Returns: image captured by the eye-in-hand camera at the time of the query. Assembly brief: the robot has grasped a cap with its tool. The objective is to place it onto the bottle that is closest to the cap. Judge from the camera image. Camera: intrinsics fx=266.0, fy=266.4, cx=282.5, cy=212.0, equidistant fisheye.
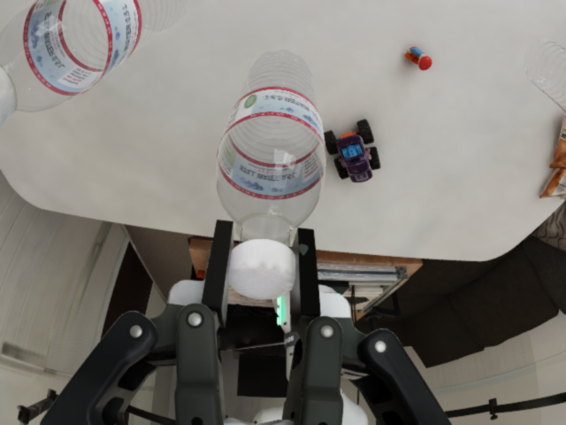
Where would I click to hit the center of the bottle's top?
(264, 250)
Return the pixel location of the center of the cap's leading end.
(262, 260)
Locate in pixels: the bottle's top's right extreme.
(289, 252)
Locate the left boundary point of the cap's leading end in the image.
(229, 258)
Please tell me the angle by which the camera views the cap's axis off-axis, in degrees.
52°
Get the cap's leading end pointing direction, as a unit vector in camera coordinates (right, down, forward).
[-0.01, -0.67, 0.75]
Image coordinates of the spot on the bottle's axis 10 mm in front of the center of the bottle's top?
(262, 271)
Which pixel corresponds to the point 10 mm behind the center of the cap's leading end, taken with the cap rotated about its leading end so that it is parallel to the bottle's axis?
(261, 282)
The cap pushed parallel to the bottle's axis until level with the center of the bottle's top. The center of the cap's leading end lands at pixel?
(263, 249)
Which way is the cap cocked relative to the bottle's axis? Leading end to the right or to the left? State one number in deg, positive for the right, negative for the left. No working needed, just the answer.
-1
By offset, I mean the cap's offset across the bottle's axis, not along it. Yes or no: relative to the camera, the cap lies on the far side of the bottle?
No
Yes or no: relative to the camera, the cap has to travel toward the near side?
No
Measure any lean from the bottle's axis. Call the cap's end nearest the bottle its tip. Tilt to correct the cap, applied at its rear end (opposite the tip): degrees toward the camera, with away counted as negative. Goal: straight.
-10°
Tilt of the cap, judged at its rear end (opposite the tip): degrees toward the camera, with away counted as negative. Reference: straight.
10°
